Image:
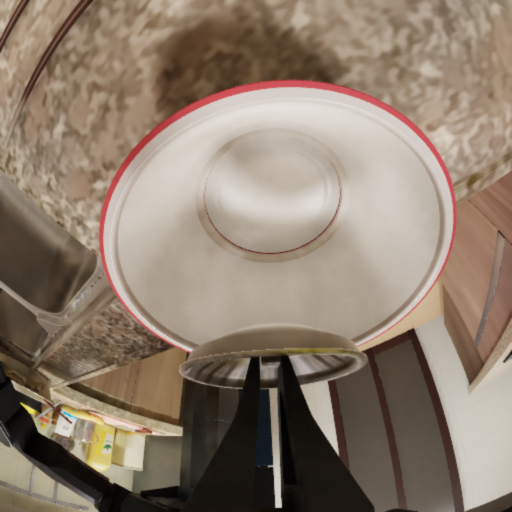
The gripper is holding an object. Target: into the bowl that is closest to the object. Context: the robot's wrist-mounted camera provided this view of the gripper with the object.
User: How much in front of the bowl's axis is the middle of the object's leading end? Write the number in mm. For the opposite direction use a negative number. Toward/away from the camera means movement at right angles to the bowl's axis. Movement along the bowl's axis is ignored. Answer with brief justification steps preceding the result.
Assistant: Leading end at (272, 341), bowl at (287, 286)
Gap along the axis ≈ 10.6 mm
Pushed straight in, it lands at (270, 322)
Its miss has a component of 34.0 px away from the viewer
Scale that way ≈ 1.28 px/mm
Offset = 34.0 / 1.28 = 26.6 mm
Final answer: -26.6
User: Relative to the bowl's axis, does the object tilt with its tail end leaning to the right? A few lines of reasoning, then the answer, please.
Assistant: Leading end at (272, 341)
10 mm back along its center line: (273, 361)
If it were straight, that would be at (273, 360)
The difference has a component of 0.6 px to the left
At about 2.2 px/mm, that's 0.6 / 2.2 = 0.3 mm
Its tail end leans asin(0.3 / 10) = 2° that way, so its leading end points to the right
Final answer: No
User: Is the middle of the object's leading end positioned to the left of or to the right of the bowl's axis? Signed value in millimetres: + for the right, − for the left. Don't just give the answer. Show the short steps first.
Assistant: Leading end at (272, 341), bowl at (287, 286)
Gap along the axis ≈ 10.6 mm
Pushed straight in, it lands at (270, 322)
Its miss has a component of 20.7 px to the left
Scale that way ≈ 2.19 px/mm
Offset = 20.7 / 2.19 = 9.5 mm
Final answer: -9.5
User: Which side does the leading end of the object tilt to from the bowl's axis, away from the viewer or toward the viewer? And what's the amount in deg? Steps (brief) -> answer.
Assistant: If it were straight, the object would be seen about 62° from end-on
It's seen about 72° from end-on
Its tail end leans 72 - 62 = 10° away from the viewer, so its leading end points toward the viewer
Final answer: Toward, 10 deg
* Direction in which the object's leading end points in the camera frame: [-0.02, -0.79, 0.61]
